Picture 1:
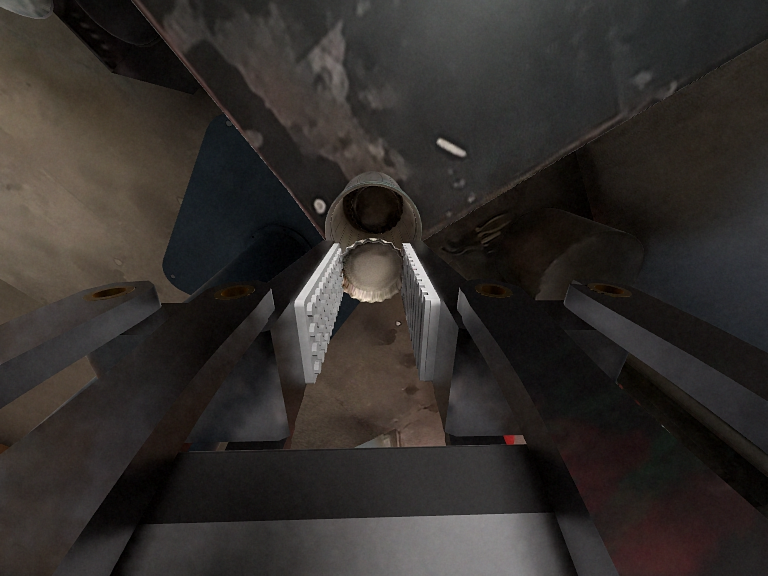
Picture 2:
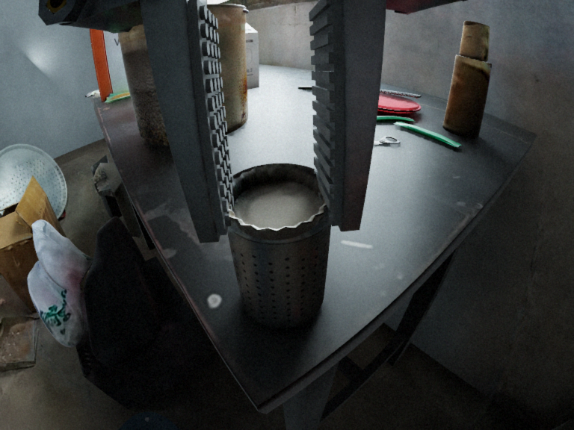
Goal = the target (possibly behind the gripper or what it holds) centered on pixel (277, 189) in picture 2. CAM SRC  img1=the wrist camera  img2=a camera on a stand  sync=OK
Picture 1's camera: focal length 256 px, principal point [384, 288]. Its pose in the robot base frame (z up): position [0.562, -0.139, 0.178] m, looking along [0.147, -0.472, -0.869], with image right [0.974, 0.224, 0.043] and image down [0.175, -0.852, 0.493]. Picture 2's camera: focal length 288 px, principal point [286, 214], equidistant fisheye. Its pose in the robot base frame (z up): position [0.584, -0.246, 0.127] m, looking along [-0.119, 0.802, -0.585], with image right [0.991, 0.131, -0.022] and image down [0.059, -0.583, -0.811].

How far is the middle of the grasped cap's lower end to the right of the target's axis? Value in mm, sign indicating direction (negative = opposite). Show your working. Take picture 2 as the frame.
Leading end at [276, 209], target at [277, 189]
Gap along the axis ≈ 1.3 mm
Pushed straight in, it lands at [277, 213]
Its miss has a component of 1.3 px to the left
Scale that way ≈ 3.36 px/mm
Offset = 1.3 / 3.36 = 0.4 mm
=> -0.4
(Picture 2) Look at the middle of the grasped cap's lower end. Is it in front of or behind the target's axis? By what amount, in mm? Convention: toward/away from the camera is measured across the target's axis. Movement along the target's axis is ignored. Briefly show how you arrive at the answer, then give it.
Picture 2: leading end at [276, 209], target at [277, 189]
Picture 1: leading end at [372, 266], target at [373, 234]
Let g be the gap along the axis, d the offset away from picture 2's camera, and s the offset to the right in picture 2
s ≈ -0.4 mm
In picture 2 it looks -5.5 mm out along the axis: 0.86 g + 0.51 d = -5.5
In picture 1 it looks 12.9 mm out along the axis: 0.3 g - 0.95 d + 0.05 s = 12.9
Solving: g = 1.4 mm, d = -13.2 mm
=> in front, 13.2 mm
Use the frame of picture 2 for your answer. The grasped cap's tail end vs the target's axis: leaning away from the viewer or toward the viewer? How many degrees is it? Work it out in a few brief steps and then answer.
If it were straight, the grasped cap would be seen about 55° from end-on
It's seen about 50° from end-on
Its tail end leans 55 - 50 = 5° toward the viewer, so its leading end points away from the viewer
=> toward, 5°
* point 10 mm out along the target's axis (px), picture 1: [374, 242]
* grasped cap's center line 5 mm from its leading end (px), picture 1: [372, 272]
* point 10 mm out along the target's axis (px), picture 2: [275, 160]
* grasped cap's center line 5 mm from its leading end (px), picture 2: [276, 195]
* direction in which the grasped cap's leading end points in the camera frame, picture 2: [0.03, 0.75, 0.66]
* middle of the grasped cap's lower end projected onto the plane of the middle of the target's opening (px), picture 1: [372, 264]
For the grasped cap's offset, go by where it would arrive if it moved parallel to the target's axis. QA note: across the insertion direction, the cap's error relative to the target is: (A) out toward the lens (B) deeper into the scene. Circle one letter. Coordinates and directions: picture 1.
B
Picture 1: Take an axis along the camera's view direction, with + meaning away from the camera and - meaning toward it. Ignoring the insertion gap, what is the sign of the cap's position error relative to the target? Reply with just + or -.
+
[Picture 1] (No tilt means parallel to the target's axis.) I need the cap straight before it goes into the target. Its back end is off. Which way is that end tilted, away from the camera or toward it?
Away from the camera.
